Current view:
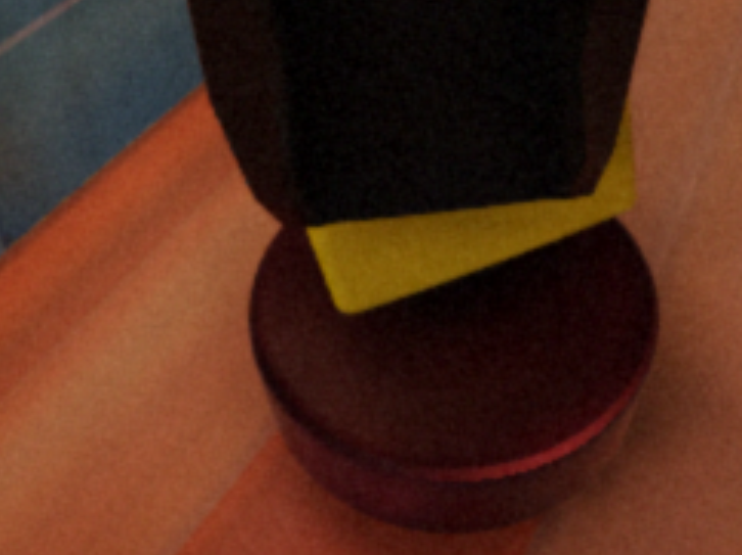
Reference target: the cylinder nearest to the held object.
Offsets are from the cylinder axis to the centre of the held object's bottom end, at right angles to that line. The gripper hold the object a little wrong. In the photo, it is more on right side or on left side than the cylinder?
Left side
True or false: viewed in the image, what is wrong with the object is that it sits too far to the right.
False
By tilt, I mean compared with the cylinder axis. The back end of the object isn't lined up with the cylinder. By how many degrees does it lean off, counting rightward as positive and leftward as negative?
-11°
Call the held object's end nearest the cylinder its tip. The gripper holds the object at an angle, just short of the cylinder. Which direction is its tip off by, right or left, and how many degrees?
Right, 11 degrees
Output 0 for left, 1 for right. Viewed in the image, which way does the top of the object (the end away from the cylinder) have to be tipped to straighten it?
1
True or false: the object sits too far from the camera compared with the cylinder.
True
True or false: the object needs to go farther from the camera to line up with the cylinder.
False
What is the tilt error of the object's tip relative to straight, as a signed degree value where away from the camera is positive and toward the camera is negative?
-8°
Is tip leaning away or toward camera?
toward
